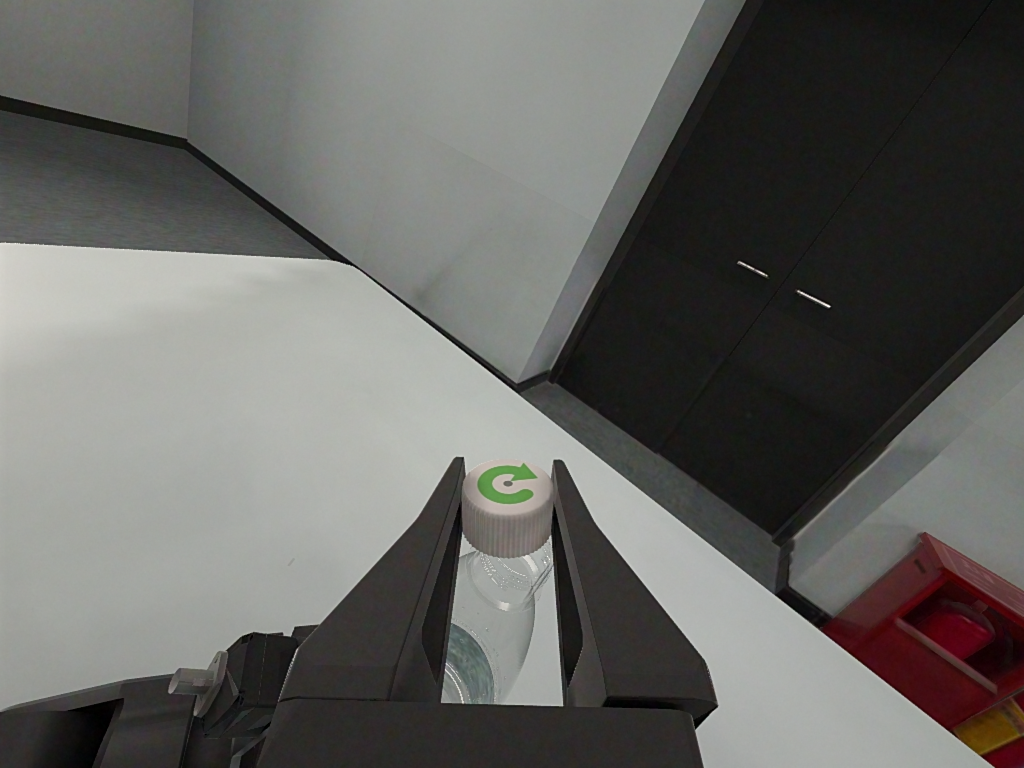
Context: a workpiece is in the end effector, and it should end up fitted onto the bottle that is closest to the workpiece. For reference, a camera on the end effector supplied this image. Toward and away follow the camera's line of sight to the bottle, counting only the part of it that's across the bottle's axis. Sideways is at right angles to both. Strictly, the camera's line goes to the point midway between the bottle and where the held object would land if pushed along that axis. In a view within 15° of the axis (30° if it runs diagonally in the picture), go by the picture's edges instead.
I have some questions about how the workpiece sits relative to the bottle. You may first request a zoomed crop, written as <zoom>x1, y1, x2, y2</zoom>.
<zoom>360, 410, 570, 620</zoom>
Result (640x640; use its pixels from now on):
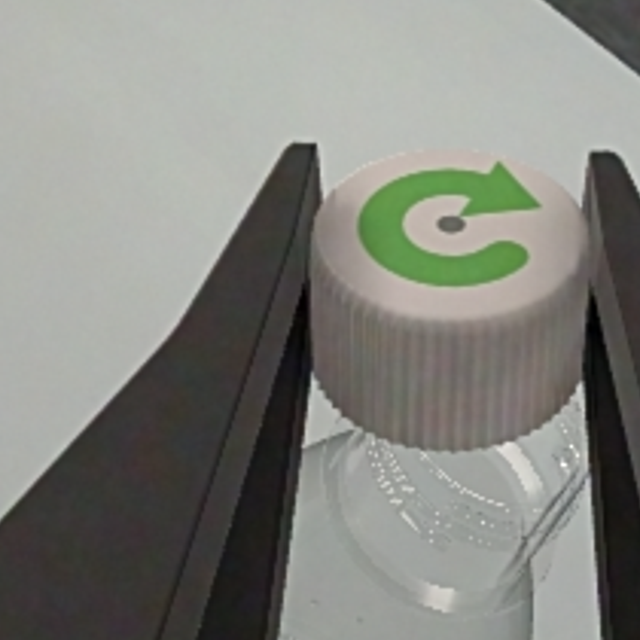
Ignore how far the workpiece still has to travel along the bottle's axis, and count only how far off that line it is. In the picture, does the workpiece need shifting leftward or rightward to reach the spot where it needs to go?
It needs shifting rightward.
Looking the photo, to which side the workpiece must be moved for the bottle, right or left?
Right
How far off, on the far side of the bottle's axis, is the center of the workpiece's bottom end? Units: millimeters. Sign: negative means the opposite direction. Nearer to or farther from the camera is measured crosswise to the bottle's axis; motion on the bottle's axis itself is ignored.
-9.1
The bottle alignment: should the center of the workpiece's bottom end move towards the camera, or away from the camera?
Away
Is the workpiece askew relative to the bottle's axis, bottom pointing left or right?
Right
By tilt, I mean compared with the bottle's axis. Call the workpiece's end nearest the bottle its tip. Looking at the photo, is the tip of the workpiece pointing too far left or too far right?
It's pointing too far right.
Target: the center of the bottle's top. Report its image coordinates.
[493, 411]
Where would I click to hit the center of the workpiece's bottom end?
[447, 344]
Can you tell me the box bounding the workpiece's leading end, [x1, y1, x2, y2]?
[309, 254, 585, 453]
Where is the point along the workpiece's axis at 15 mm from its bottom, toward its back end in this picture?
[451, 238]
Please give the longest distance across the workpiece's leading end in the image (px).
277 px
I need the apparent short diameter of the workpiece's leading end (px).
198 px
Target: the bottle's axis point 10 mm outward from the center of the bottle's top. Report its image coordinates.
[526, 358]
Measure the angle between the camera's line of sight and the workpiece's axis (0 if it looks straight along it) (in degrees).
47°
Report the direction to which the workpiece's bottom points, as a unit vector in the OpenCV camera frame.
[-0.03, 0.91, 0.42]
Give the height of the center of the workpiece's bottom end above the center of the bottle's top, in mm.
13.3 mm
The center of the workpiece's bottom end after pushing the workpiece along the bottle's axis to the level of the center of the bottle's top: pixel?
[404, 418]
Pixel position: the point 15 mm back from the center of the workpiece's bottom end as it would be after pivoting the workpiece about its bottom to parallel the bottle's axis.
[500, 253]
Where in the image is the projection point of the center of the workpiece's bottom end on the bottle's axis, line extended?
[537, 340]
